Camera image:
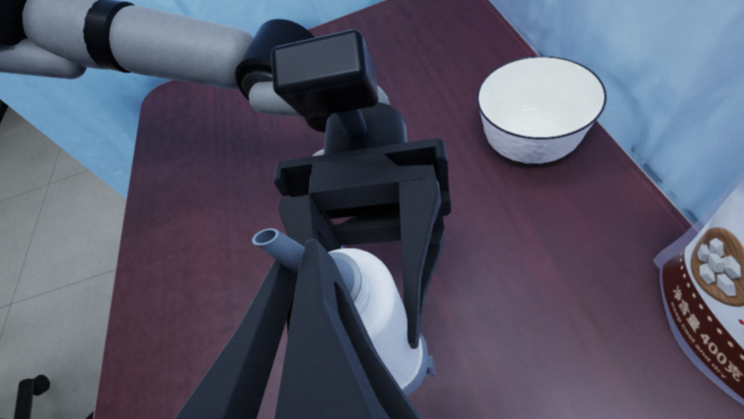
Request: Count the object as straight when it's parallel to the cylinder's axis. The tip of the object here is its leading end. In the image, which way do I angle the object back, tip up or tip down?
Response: Tip down
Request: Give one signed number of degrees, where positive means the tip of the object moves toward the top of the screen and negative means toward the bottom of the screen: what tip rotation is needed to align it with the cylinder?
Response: -5
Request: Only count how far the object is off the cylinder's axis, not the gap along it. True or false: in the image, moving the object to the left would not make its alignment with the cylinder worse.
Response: True
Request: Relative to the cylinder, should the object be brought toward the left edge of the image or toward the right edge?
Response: It should be brought toward the left edge.
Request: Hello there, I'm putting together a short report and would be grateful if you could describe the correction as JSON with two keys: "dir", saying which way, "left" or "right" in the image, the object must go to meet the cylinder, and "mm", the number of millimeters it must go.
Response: {"dir": "left", "mm": 1.8}
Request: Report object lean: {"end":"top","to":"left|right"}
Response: {"end":"top","to":"left"}
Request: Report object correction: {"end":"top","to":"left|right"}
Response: {"end":"top","to":"right"}
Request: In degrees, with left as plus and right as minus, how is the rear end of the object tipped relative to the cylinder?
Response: +8°
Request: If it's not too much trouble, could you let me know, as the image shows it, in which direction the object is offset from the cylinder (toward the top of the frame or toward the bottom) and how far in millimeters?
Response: Toward the bottom of the frame, 3.2 mm
